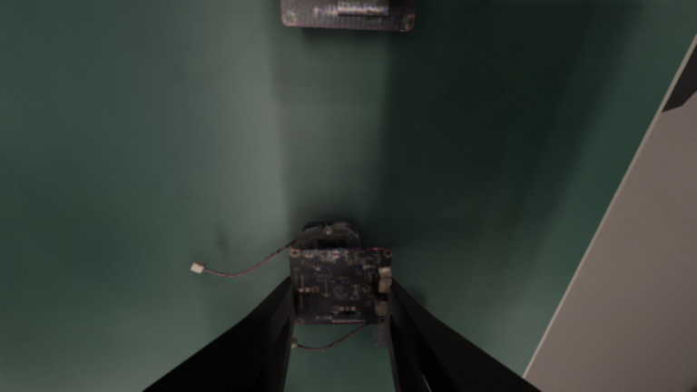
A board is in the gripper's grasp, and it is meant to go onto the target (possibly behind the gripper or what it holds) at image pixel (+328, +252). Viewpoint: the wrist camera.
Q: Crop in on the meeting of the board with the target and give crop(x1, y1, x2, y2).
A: crop(270, 200, 430, 360)
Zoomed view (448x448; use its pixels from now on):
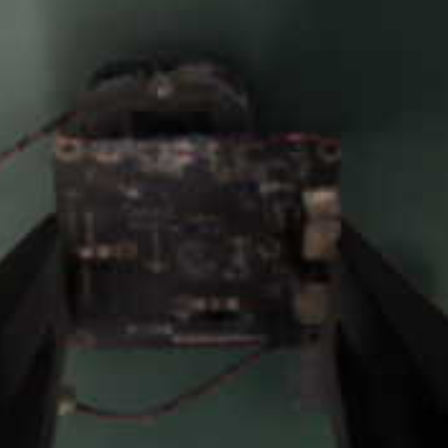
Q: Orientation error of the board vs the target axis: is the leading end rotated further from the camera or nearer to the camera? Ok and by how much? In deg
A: 1 degree further
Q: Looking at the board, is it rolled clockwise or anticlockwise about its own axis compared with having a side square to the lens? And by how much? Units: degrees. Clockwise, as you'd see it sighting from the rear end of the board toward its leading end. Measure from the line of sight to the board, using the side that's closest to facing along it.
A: 1 degree clockwise
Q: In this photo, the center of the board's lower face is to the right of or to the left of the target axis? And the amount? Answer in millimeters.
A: 5.2 mm right
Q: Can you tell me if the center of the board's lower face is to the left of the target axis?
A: No
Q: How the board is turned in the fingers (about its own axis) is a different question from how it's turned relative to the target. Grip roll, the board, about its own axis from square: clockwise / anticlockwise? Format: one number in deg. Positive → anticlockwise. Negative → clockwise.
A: -1
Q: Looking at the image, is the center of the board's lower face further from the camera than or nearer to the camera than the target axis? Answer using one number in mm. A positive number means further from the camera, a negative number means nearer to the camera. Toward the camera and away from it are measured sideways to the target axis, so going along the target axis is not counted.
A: 8.1
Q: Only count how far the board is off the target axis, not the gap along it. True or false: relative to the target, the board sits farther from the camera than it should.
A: True
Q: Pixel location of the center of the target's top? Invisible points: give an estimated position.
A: x=163, y=146
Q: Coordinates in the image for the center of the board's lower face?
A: x=195, y=242
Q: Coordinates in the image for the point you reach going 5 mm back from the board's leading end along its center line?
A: x=195, y=268
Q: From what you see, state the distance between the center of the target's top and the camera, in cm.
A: 11.0 cm
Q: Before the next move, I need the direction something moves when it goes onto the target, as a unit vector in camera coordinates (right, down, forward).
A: [-0.03, -0.41, 0.91]
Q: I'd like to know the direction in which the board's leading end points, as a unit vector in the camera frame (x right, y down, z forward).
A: [-0.04, -0.39, 0.92]
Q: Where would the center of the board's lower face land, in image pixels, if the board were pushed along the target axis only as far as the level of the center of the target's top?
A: x=195, y=189
